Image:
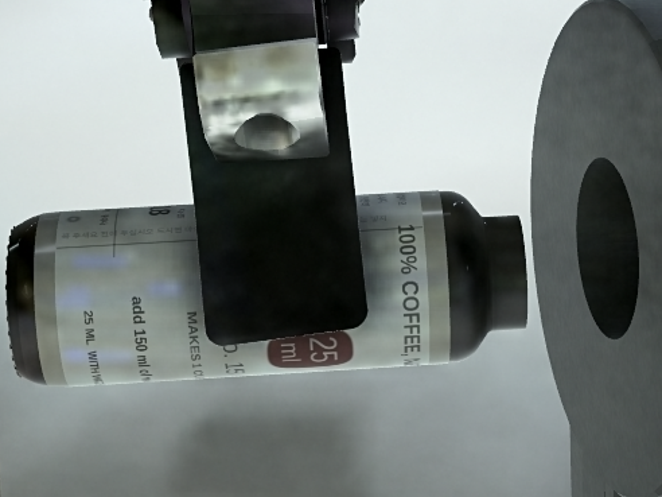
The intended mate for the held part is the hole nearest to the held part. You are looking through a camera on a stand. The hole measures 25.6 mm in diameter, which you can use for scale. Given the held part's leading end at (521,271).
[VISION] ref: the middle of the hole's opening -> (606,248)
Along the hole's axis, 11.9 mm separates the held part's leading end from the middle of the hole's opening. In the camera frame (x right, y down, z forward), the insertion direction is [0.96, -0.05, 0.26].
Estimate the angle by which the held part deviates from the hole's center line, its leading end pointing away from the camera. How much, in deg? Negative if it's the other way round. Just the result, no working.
-11.5
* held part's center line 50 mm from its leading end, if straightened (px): (165,300)
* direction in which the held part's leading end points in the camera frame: [1.00, -0.05, 0.06]
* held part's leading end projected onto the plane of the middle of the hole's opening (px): (601,265)
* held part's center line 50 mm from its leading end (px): (163,293)
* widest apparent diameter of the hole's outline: 182 px
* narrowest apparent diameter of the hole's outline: 61 px
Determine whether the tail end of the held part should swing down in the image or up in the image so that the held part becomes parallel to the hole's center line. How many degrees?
down, 1.1 degrees
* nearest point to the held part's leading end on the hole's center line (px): (525,254)
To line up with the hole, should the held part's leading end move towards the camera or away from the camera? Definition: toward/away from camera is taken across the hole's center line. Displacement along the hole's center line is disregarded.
towards
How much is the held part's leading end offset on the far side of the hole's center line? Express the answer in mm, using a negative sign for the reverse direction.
+2.8
